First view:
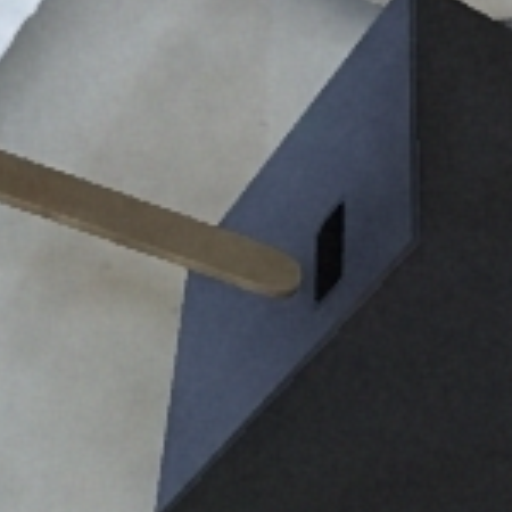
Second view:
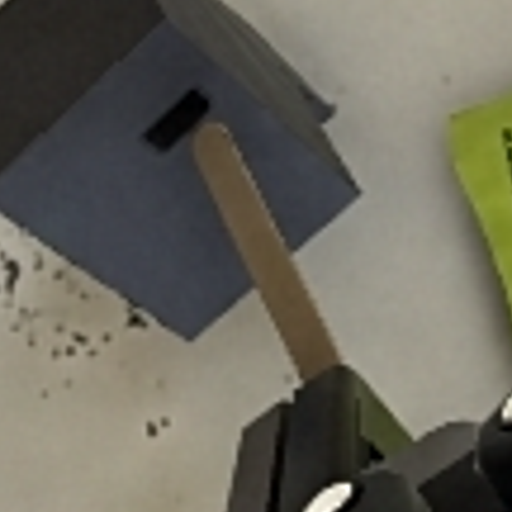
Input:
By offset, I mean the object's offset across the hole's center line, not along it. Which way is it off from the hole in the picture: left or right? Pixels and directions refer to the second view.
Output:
Right
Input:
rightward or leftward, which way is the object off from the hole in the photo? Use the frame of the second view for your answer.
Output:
rightward
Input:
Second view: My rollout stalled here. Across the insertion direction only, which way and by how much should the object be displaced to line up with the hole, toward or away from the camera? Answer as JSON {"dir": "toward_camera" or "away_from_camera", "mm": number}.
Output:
{"dir": "toward_camera", "mm": 2.1}
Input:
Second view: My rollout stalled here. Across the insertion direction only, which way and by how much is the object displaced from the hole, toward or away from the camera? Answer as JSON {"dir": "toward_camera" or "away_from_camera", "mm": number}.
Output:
{"dir": "away_from_camera", "mm": 2.1}
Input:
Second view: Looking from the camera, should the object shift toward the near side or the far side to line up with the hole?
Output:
Near side
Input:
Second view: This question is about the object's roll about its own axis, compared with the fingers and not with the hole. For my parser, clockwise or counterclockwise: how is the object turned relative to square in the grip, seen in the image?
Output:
counterclockwise
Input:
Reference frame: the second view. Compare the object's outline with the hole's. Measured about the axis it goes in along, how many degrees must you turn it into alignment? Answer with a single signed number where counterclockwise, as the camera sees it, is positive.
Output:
-8 degrees
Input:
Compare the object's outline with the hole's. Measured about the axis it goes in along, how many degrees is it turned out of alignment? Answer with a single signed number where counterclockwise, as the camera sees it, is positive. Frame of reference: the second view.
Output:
+8 degrees
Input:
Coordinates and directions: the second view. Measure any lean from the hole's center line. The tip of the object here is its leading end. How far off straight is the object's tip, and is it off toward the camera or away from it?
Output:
10°, toward the camera
